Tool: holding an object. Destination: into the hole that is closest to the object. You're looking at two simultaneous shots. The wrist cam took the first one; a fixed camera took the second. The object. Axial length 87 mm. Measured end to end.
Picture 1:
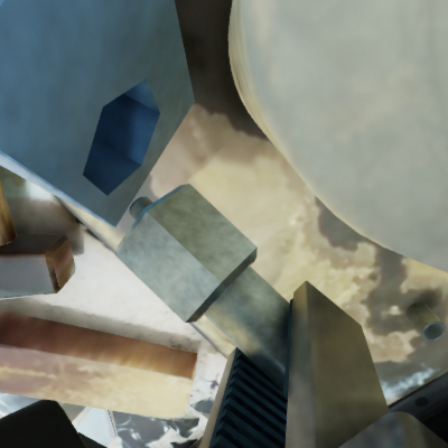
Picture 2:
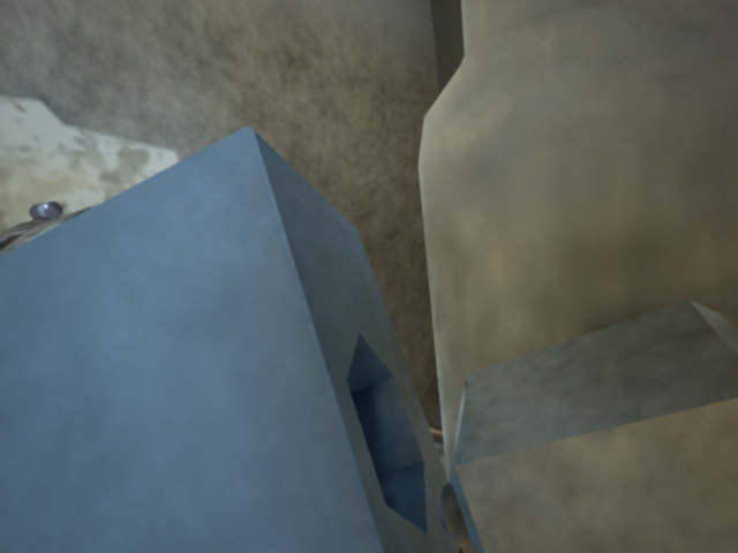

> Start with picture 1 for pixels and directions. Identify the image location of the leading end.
(136, 203)
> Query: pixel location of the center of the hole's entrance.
(125, 140)
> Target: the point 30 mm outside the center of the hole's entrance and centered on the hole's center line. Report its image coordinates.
(215, 189)
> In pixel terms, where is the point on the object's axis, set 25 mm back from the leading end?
(192, 257)
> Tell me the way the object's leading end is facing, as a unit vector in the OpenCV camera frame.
[-0.73, -0.68, 0.05]
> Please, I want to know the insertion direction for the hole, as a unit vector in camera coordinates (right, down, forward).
[-0.88, -0.48, 0.04]
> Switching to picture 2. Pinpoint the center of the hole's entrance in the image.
(391, 427)
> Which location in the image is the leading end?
(449, 514)
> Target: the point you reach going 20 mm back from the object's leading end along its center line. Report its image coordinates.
(595, 487)
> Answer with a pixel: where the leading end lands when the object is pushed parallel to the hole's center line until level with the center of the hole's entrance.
(400, 529)
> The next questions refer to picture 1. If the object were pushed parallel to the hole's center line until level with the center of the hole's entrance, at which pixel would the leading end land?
(116, 192)
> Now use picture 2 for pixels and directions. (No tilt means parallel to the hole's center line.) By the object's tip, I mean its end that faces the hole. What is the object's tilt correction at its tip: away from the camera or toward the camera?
The tip needs 14.3° toward the camera.
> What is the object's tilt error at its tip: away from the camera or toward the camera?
The tip is off by 14.3° away from the camera.
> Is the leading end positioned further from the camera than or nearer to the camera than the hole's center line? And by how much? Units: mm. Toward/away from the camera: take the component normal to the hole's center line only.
11 mm nearer
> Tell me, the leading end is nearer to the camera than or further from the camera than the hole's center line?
nearer
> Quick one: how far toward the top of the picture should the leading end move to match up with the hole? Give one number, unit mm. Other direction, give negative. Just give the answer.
+15
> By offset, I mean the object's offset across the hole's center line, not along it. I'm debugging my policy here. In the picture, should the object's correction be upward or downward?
Upward
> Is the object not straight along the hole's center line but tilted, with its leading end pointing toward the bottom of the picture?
no
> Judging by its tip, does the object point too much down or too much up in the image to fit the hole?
up
